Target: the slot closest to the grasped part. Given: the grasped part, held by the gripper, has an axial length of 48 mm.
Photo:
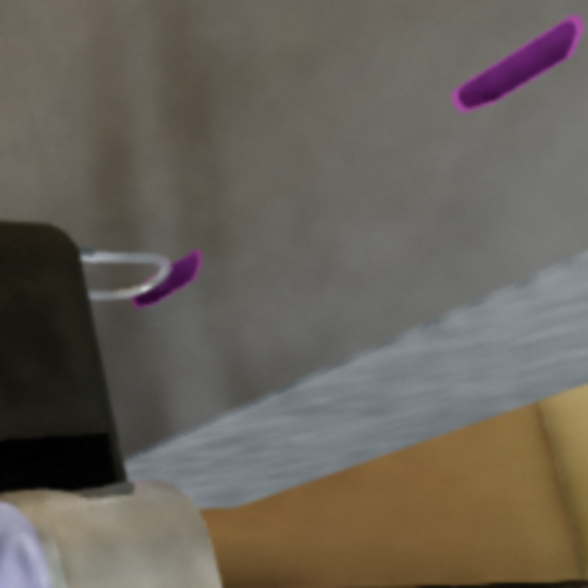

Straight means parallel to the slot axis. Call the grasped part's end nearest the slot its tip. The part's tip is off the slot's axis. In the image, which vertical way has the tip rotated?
Up
